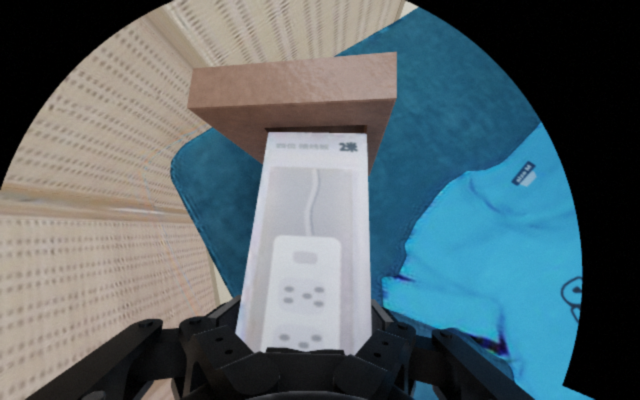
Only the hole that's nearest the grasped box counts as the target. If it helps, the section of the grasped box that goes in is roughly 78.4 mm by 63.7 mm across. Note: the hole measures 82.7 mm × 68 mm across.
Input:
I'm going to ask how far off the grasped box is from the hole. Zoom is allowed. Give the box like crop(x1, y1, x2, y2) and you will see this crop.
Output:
crop(120, 50, 470, 400)
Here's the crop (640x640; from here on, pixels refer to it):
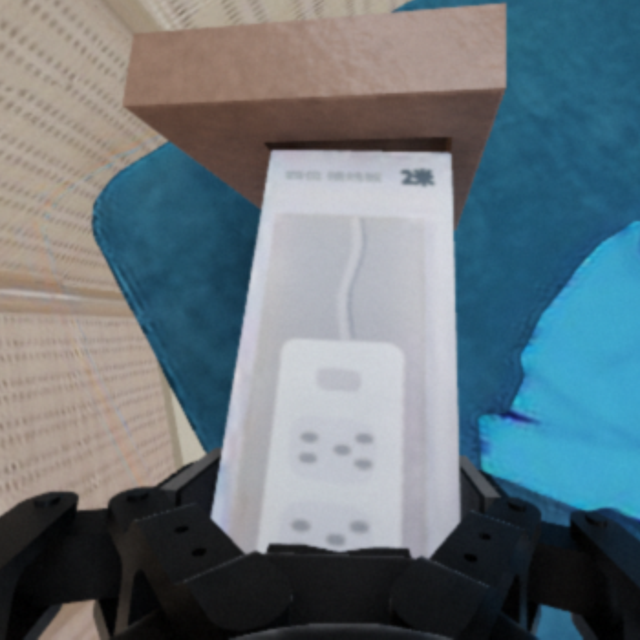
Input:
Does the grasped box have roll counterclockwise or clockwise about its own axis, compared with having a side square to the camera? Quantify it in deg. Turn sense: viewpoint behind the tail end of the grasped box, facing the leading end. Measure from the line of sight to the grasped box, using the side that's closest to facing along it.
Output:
5.3 degrees counterclockwise
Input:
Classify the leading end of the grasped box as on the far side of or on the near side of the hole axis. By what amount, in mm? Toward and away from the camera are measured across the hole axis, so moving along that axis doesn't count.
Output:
Hard to tell from this view: somewhere between 3.0 mm to the near side and 8.0 mm to the far side. I'd look again from closer, or from another side.
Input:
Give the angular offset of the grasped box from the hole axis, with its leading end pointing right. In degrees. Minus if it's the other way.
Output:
0.6
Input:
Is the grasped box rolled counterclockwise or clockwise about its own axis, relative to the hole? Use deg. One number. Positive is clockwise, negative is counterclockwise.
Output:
5.1
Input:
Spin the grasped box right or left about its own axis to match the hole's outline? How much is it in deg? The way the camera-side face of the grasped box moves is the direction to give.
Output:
5.1 degrees left
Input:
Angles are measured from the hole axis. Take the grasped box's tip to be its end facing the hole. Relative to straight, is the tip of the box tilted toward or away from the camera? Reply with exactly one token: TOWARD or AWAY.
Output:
AWAY
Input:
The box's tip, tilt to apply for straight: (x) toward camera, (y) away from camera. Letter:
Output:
x
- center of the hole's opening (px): [365, 172]
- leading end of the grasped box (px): [363, 189]
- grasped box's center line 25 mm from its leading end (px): [360, 233]
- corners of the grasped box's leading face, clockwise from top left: [270, 147], [451, 150], [433, 220], [302, 216]
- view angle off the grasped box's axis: 58.2 degrees
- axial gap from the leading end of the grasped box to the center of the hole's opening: 9.5 mm
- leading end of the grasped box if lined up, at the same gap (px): [364, 190]
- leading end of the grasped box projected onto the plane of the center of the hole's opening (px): [364, 172]
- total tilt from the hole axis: 10.6 degrees
